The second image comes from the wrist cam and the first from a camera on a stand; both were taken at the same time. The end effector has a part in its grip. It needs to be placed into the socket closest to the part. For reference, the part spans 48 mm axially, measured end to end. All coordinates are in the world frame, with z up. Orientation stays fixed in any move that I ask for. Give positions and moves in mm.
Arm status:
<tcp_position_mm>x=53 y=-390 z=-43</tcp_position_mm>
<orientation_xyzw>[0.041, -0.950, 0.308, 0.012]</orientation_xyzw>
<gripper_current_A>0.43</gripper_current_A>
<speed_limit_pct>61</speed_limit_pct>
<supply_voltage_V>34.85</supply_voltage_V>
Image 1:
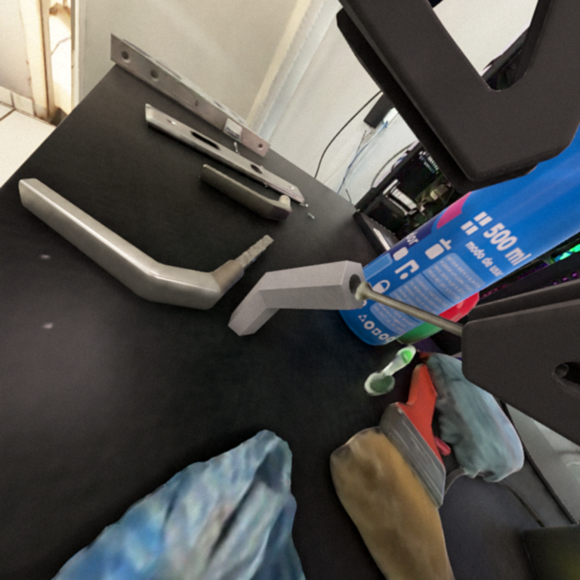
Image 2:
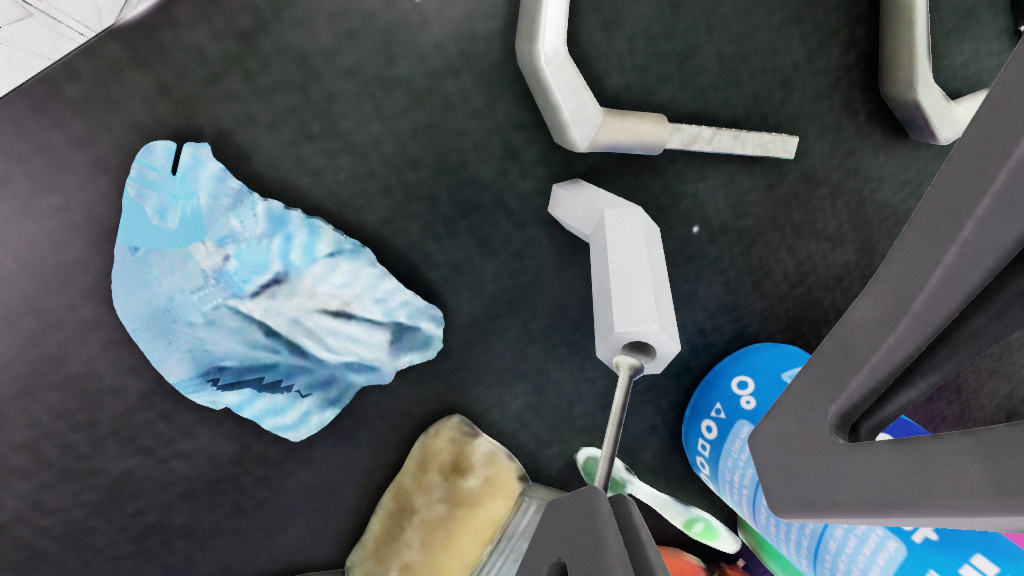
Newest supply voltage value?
34.85 V

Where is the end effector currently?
x=53 y=-390 z=-43

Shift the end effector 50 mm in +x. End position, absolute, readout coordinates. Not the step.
x=103 y=-390 z=-43
